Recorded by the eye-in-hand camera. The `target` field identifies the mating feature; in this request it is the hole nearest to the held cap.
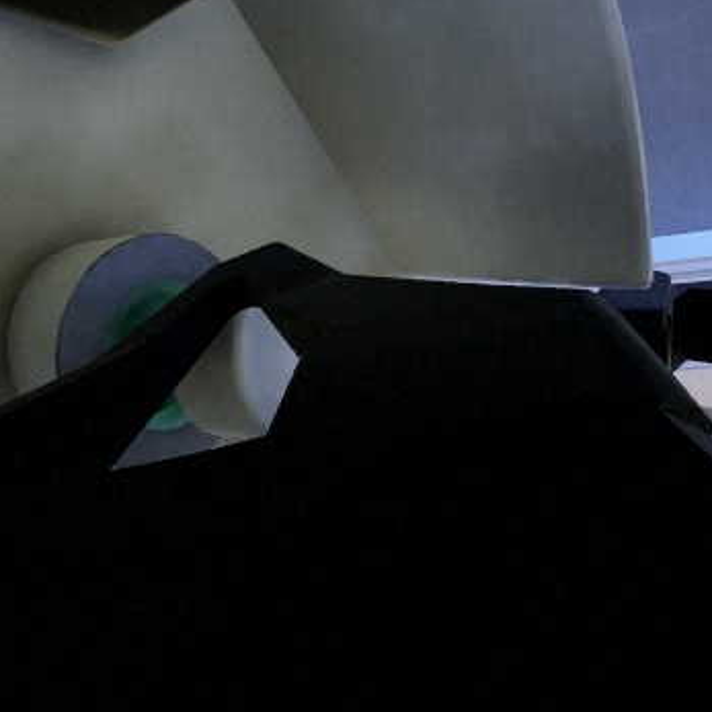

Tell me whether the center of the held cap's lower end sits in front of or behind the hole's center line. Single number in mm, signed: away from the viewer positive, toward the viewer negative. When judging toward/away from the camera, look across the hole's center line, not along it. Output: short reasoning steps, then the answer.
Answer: Leading end at [222, 358], hole at [169, 355]
Gap along the axis ≈ 25.4 mm
Pushed straight in, it lands at [147, 347]
Its miss has a component of 22.9 px toward the viewer
Scale that way ≈ 3.38 px/mm
Offset = 22.9 / 3.38 = 6.8 mm
Answer: -6.8
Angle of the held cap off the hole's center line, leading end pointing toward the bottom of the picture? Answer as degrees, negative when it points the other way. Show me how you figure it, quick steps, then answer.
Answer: Leading end at [222, 358]
10 mm back along its center line: [264, 355]
If it were straight, that would be at [260, 363]
The difference has a component of 8.5 px toward the top of the picture
At about 5.37 px/mm, that's 8.5 / 5.37 = 1.6 mm
Its tail end leans asin(1.6 / 10) = 9° that way, so its leading end points toward the bottom of the picture
Answer: 9
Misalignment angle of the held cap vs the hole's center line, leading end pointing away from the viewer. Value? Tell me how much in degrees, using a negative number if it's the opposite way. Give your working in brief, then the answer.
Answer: If it were straight, the held cap would be seen about 44° from end-on
It's seen about 51° from end-on
Its tail end leans 51 - 44 = 7° away from the viewer, so its leading end points toward the viewer
Answer: -7
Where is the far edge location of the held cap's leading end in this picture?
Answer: [266, 365]
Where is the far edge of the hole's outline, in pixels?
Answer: [218, 362]
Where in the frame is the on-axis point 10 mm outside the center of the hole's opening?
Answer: [196, 360]
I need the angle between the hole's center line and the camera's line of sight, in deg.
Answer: 38 degrees
